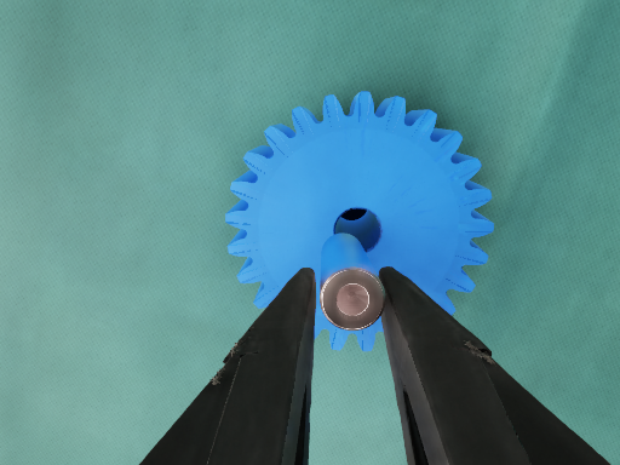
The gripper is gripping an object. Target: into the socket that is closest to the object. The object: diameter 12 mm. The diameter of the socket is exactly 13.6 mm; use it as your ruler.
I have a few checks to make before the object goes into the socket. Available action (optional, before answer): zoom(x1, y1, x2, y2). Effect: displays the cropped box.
zoom(260, 180, 430, 350)
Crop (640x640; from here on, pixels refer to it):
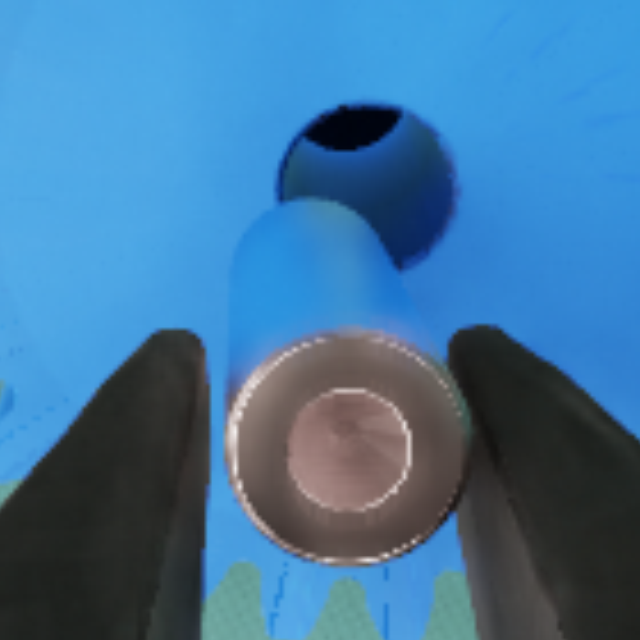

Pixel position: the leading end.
(309, 276)

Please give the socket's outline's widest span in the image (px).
170 px

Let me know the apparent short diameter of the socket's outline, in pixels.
163 px

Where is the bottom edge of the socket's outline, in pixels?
(366, 272)

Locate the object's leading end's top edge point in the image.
(310, 197)

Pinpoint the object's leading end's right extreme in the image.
(388, 277)

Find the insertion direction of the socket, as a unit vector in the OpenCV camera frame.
[0.04, -0.24, 0.97]

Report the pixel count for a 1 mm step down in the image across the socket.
12.1

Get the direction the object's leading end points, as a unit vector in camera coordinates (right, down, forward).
[0.03, -0.12, 0.99]

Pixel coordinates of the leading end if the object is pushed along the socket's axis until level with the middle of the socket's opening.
(306, 243)

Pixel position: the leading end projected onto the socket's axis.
(374, 220)

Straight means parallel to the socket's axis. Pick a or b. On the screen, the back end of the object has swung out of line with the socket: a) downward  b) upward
b

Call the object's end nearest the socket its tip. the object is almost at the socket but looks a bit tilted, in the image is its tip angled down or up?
its tip is angled down.

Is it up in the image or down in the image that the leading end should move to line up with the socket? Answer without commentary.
Up
